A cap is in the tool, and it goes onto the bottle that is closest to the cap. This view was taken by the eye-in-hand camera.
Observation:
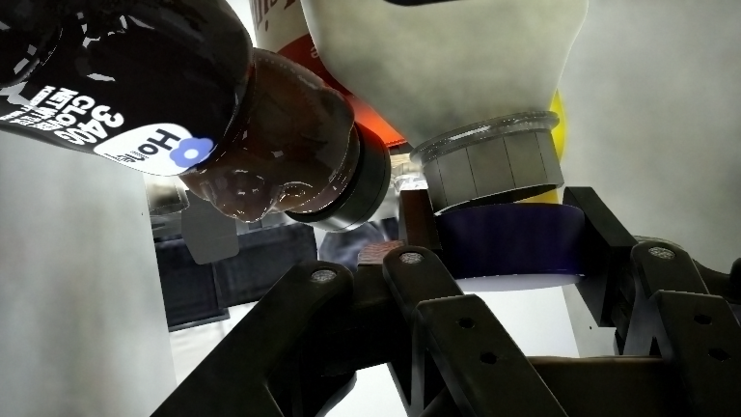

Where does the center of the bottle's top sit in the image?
(497, 200)
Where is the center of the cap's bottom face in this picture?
(501, 219)
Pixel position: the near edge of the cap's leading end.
(499, 201)
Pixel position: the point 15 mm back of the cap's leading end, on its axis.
(505, 276)
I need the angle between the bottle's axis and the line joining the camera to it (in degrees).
84°
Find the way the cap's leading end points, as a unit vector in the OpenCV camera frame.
[-0.02, -0.97, 0.24]
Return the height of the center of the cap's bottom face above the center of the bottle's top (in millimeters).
5.4 mm
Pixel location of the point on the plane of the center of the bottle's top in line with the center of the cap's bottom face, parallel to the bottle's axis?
(497, 199)
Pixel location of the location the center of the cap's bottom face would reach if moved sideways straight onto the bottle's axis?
(502, 220)
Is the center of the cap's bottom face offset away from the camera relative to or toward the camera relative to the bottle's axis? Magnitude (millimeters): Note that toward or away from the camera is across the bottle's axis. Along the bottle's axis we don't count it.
Hard to tell from this view: somewhere between 12.0 mm toward and 0.0 mm. I'd look again from closer, or from another side.
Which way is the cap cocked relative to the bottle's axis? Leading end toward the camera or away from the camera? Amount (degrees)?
Away, 8°
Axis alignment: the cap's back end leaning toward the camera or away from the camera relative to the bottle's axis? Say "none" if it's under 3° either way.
Toward
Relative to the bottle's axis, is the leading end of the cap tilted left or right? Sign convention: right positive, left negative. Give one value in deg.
9
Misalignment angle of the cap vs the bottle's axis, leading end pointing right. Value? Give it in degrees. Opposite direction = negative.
9
